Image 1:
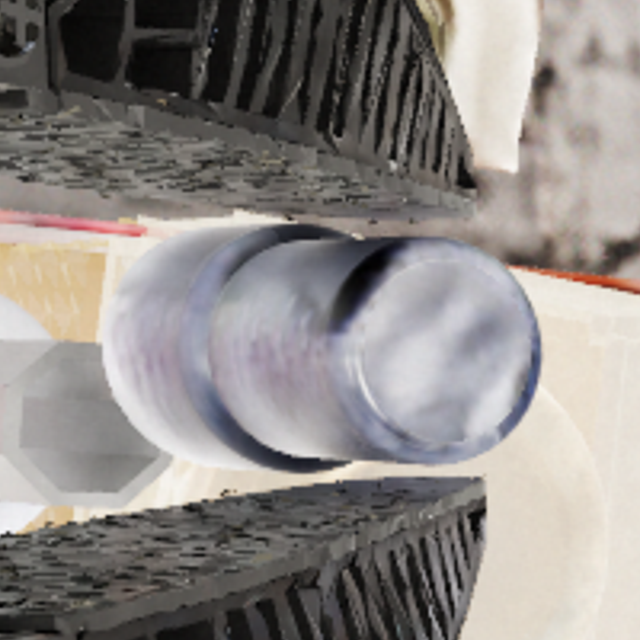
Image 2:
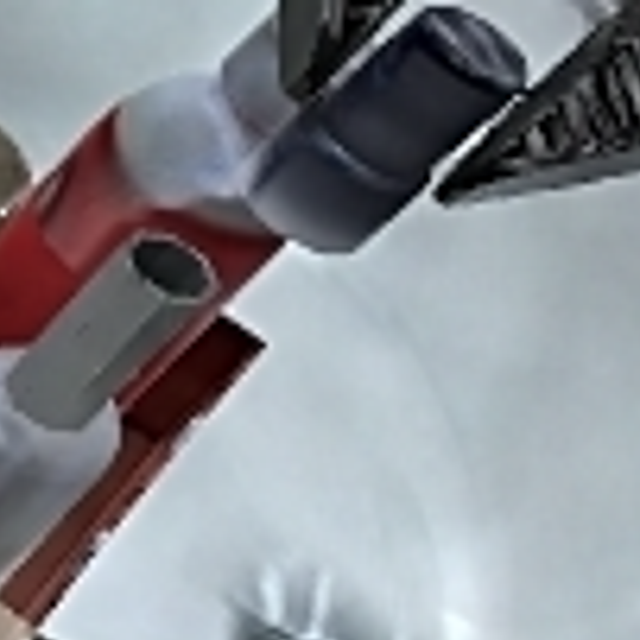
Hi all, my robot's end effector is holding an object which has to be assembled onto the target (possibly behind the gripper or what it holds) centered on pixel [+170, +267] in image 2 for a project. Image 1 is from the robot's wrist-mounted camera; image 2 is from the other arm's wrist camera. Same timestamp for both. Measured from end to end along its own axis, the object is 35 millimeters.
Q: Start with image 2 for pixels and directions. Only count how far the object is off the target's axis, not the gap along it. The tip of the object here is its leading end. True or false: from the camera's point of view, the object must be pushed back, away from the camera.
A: True

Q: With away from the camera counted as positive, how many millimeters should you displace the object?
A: 1.3 mm

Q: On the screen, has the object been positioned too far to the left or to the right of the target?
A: It has been positioned too far to the right.

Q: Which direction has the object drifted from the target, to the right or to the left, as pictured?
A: It has drifted to the right.

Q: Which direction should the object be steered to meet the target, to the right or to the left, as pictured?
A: It should be steered to the left.
